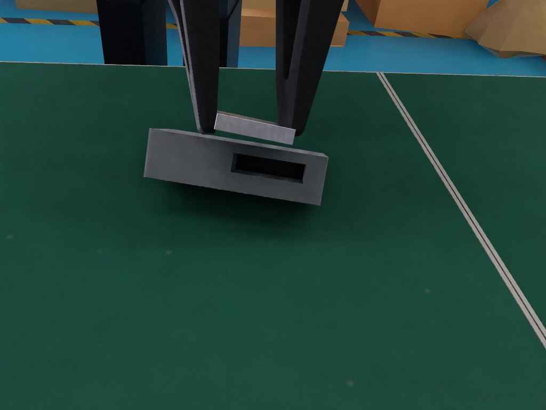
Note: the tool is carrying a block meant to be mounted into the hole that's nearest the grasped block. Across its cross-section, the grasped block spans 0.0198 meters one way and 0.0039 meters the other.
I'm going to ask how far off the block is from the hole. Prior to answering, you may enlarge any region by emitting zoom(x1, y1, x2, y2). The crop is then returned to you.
zoom(170, 0, 370, 200)
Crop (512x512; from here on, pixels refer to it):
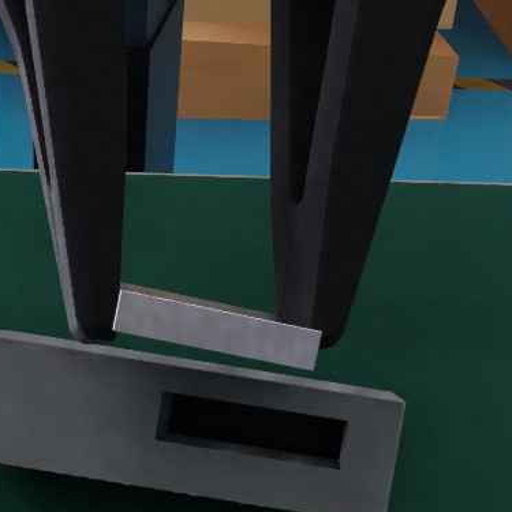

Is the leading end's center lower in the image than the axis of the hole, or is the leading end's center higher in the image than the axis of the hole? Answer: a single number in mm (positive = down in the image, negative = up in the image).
-13.0

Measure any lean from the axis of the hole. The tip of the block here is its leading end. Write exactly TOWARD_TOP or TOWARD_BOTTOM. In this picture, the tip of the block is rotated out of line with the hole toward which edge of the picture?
TOWARD_TOP

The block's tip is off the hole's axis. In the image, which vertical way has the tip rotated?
Up

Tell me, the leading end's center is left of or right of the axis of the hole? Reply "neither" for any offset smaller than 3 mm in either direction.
Left

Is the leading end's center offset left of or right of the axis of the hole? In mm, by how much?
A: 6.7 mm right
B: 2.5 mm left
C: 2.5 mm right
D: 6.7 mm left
D

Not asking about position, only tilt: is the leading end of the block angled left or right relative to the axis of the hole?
Left

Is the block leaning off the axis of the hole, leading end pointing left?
Yes

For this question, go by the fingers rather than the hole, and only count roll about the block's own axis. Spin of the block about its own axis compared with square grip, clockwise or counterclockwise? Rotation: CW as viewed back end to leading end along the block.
Clockwise

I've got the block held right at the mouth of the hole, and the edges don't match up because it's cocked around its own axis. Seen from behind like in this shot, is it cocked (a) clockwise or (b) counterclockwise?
a

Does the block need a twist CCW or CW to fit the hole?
It needs a 3° twist CCW.
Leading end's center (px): (188, 314)
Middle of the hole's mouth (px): (251, 430)
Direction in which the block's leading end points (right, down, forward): [-0.21, -0.24, 0.95]

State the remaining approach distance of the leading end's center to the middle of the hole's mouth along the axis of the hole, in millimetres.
Hard to tell from nearly end-on: probably 0 to 13 mm. A side view would settle it.
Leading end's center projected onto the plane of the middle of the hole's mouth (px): (192, 315)
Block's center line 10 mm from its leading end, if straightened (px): (178, 312)
